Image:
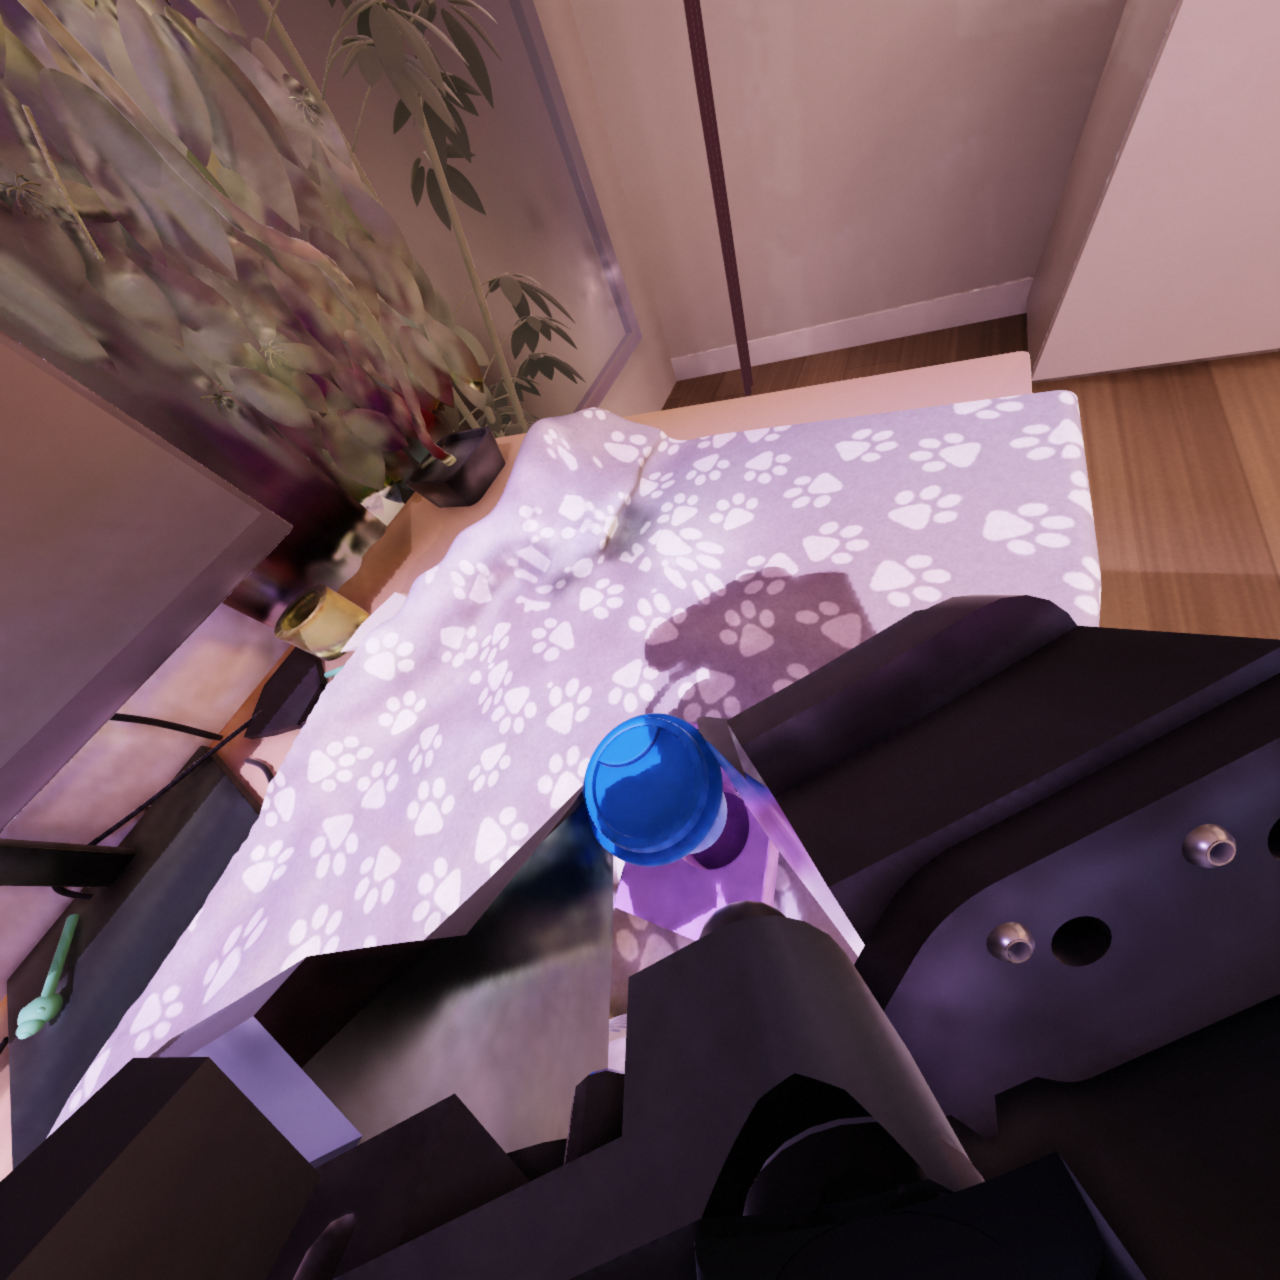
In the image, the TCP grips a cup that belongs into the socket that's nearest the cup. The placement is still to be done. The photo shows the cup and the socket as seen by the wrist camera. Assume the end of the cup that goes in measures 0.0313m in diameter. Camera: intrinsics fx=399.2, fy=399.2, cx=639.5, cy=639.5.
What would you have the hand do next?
It's lined up and straight, so slide it straight in.
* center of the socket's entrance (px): (705, 820)
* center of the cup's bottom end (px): (688, 809)
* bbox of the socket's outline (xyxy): [666, 778, 749, 869]
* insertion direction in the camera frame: [0.36, 0.51, 0.78]
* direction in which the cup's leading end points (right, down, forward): [0.36, 0.51, 0.78]
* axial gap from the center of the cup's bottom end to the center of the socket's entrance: 25.0 mm
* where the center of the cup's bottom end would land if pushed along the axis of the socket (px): (705, 820)
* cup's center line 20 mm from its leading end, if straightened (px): (670, 797)
